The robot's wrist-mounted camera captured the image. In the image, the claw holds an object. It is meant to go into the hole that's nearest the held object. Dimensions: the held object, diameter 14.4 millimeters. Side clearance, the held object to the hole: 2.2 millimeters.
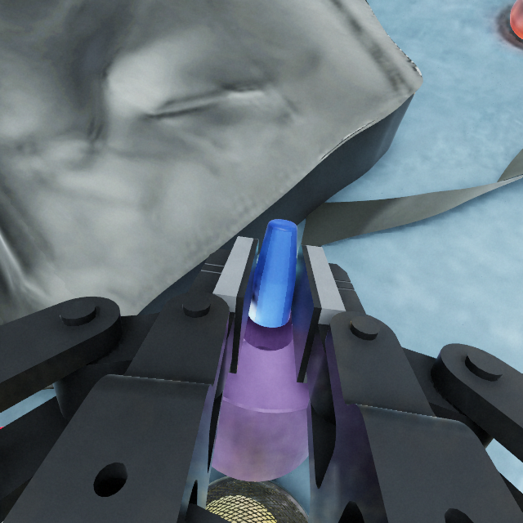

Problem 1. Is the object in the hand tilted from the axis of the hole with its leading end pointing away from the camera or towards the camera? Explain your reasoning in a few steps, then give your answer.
Leading end at [268, 315]
30 mm back along its center line: [281, 233]
If it were straight, that would be at [282, 240]
The difference has a component of 6.8 px away from the camera
At about 1.55 px/mm, that's 6.8 / 1.55 = 4.4 mm
Its back end leans asin(4.4 / 30) = 8° that way, so its leading end points towards the camera
=> towards
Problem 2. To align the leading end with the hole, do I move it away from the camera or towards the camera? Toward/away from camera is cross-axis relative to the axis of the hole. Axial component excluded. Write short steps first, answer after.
Leading end at [268, 315], hole at [267, 328]
Gap along the axis ≈ 4.0 mm
Pushed straight in, it lands at [267, 323]
Its miss has a component of 5.4 px away from the camera
Scale that way ≈ 2.07 px/mm
Offset = 5.4 / 2.07 = 2.6 mm
=> towards
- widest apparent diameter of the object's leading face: 42 px
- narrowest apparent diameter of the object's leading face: 24 px
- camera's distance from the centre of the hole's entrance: 10.2 cm
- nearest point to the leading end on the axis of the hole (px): [268, 320]
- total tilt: 8°
